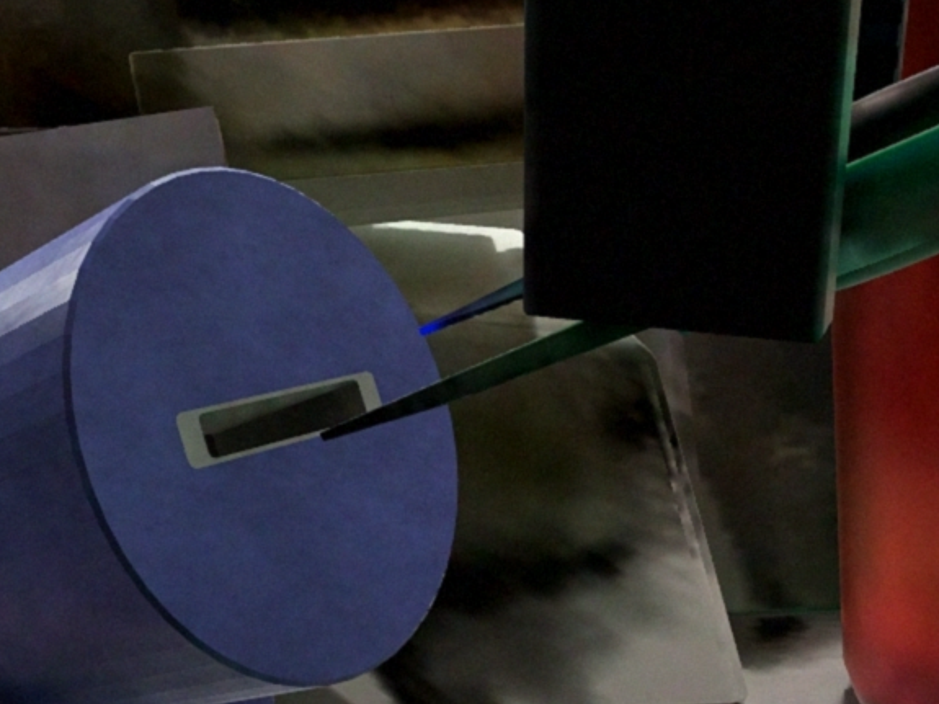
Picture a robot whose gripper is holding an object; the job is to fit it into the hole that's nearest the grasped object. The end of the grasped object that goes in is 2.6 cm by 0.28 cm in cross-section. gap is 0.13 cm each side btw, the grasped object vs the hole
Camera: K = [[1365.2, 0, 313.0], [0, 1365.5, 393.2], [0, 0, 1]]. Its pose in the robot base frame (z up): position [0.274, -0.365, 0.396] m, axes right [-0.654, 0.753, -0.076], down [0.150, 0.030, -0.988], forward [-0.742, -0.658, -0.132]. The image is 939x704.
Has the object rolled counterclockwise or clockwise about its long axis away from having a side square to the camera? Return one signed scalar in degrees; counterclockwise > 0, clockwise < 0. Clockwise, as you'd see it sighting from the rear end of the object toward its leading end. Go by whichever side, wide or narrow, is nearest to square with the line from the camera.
15
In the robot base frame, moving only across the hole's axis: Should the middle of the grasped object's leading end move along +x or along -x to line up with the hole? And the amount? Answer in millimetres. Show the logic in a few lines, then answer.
Move down in the image ≈ 0.3 mm, along [-0.08, 0.29, -0.95]
Move farther from the camera ≈ 4.4 mm, along [-1.00, -0.02, 0.08]
x: 0.3 × -0.08 + 4.4 × -1.0 = -4.4 mm
Answer: 4.4 mm -x
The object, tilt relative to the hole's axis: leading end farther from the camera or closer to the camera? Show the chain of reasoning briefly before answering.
Leading end at (368, 383)
50 mm back along its center line: (806, 204)
If it were straight, that would be at (794, 226)
The difference has a component of 22.3 px farther from the camera
At about 4.45 px/mm, that's 22.3 / 4.45 = 5.0 mm
Its rear end leans asin(5.0 / 50) = 6° that way, so its leading end points closer to the camera
Answer: closer
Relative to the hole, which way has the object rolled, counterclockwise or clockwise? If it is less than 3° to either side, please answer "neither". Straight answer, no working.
counterclockwise
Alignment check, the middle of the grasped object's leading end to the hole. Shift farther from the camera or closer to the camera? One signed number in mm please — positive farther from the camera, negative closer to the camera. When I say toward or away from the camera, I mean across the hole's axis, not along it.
4.4
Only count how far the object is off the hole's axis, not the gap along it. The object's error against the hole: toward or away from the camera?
Toward
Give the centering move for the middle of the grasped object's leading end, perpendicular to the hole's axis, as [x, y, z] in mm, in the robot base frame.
[-4.4, 0.0, 0.0]
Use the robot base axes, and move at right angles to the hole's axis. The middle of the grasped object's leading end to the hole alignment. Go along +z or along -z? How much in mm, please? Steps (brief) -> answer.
Move down in the image ≈ 0.3 mm, along [-0.08, 0.29, -0.95]
Move farther from the camera ≈ 4.4 mm, along [-1.00, -0.02, 0.08]
z: 0.3 × -0.95 + 4.4 × 0.08 = 0.1 mm
Answer: 0.1 mm +z
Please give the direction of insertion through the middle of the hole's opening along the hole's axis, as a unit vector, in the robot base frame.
[0.00, -0.96, -0.29]
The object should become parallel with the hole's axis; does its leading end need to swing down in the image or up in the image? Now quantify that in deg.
2° up
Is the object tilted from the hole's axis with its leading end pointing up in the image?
no
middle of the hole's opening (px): (288, 416)
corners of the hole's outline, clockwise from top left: (196, 414), (356, 378), (368, 417), (210, 459)
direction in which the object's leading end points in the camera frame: [-0.75, 0.31, 0.59]
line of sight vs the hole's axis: 47°
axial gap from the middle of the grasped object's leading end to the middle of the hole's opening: 17.2 mm
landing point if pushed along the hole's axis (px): (263, 422)
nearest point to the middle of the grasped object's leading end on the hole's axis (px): (393, 377)
